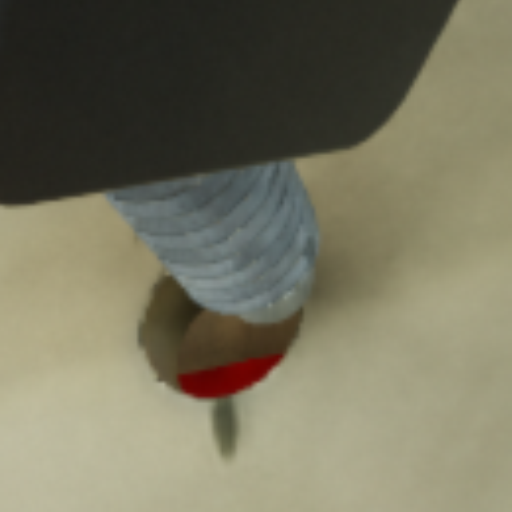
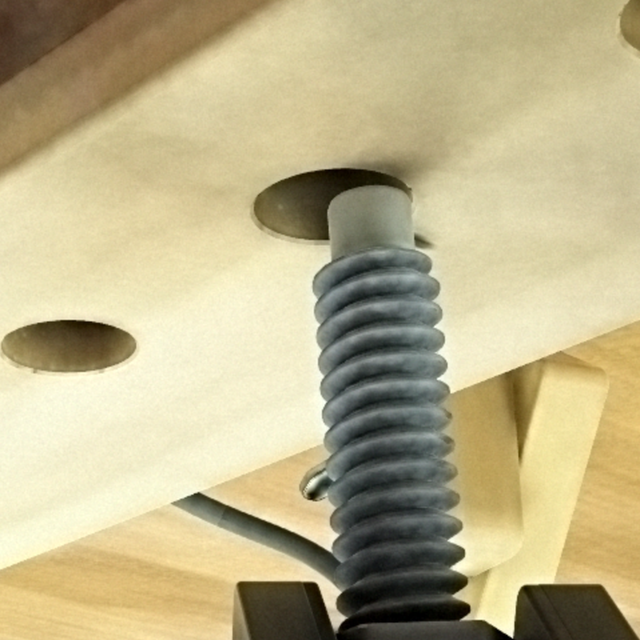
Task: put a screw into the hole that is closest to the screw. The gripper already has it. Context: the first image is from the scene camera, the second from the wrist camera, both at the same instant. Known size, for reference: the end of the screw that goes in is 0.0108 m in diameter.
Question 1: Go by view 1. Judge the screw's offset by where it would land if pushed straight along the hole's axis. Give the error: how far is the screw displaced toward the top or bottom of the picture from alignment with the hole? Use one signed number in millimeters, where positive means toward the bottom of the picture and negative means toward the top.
-1.3 mm
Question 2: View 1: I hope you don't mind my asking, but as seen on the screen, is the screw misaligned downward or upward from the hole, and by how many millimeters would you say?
Upward, 1.3 mm
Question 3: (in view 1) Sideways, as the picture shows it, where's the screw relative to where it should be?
Too far right
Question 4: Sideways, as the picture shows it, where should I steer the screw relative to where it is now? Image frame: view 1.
Further left
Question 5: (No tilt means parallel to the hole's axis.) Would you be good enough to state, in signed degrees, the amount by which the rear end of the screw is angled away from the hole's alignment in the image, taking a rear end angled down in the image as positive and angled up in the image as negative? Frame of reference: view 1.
+2°
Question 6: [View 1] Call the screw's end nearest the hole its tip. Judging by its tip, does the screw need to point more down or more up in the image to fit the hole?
down
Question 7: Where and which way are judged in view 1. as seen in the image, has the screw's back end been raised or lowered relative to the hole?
it's been lowered.
